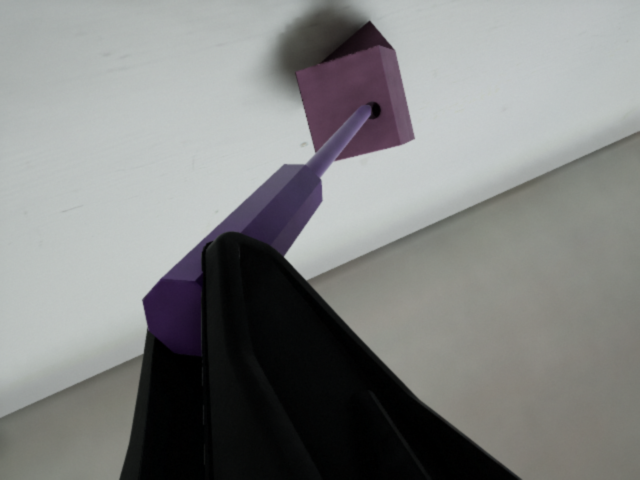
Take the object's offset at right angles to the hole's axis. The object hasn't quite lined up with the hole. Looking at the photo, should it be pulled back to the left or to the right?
It should be pulled back to the right.
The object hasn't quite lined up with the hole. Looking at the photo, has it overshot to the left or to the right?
It has overshot to the left.
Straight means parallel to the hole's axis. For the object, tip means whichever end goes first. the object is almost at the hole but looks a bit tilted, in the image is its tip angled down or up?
its tip is angled up.
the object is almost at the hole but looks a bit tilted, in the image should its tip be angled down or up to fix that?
its tip should be angled down.
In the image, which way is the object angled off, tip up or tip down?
Tip up
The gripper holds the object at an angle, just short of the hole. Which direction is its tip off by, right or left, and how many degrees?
Left, 5 degrees
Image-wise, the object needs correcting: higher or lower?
Lower
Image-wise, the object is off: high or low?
High
